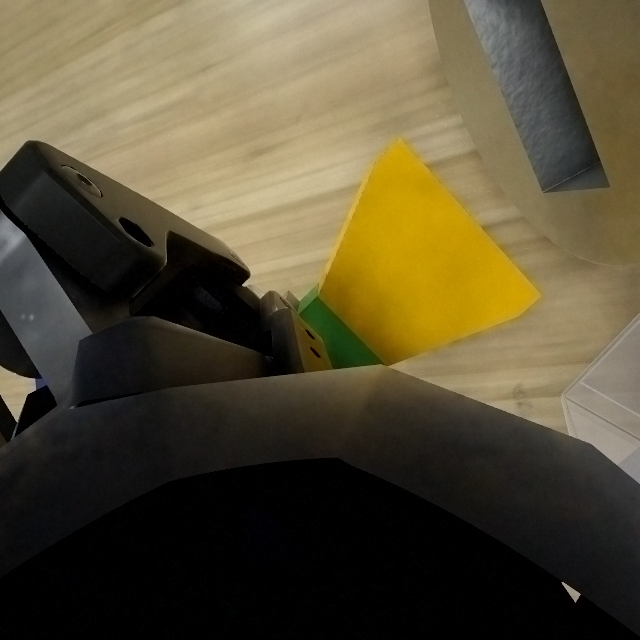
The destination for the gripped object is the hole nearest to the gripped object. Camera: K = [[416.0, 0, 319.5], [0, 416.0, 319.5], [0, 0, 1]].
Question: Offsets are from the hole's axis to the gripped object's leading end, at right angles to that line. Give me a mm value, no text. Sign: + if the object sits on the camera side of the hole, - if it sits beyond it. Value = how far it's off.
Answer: -24.8

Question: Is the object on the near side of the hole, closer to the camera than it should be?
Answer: No

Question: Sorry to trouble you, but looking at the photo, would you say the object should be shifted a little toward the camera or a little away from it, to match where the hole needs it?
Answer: toward

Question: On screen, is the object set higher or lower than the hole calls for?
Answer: lower

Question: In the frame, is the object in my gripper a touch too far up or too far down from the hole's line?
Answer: down

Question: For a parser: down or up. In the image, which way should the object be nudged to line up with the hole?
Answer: up

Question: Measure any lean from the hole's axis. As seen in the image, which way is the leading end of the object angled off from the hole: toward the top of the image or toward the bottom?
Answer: top

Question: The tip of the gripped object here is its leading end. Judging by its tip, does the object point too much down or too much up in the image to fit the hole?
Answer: up

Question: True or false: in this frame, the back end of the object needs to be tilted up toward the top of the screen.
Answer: True
